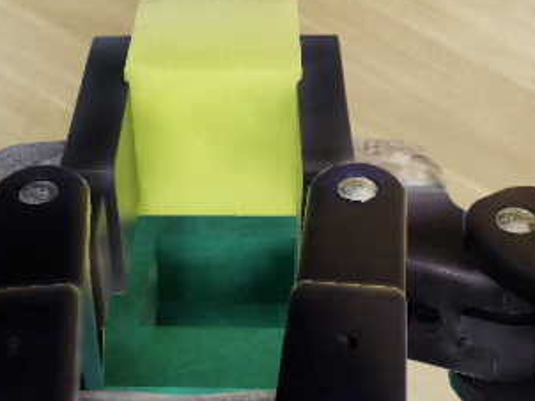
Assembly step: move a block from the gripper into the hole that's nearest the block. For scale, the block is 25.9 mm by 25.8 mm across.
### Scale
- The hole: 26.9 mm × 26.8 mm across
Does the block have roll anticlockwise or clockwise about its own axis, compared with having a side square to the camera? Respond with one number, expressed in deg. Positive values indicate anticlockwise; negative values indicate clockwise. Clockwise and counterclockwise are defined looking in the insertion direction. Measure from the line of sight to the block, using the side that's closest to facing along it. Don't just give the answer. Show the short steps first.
Across its leading end, its midline runs from [140, 170] to [296, 170]
Square to the camera, that would run from [140, 172] to [295, 168]
So it's rolled about 3° clockwise
Answer: -3
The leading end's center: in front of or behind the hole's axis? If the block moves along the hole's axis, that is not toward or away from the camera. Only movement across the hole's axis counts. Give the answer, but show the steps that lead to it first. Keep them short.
Leading end at [218, 170], hole at [222, 279]
Gap along the axis ≈ 26.0 mm
Pushed straight in, it lands at [220, 296]
Its miss has a component of 17.3 px toward the viewer
Scale that way ≈ 3.44 px/mm
Offset = 17.3 / 3.44 = 5.0 mm
Answer: In front
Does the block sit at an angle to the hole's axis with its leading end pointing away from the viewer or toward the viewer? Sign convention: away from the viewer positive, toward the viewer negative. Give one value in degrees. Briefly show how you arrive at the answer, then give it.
If it were straight, the block would be seen about 59° from end-on
It's seen about 56° from end-on
Its back end leans 59 - 56 = 3° toward the viewer, so its leading end points away from the viewer
Answer: +3
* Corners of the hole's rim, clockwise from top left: [155, 235], [295, 237], [296, 328], [139, 325]
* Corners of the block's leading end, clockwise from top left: [147, 128], [294, 129], [298, 217], [133, 217]
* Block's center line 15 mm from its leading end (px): [217, 92]
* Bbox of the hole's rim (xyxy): [139, 235, 296, 328]
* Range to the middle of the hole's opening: 20.3 cm
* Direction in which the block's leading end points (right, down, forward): [0.00, 0.87, 0.49]
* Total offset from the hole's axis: 5.0 mm
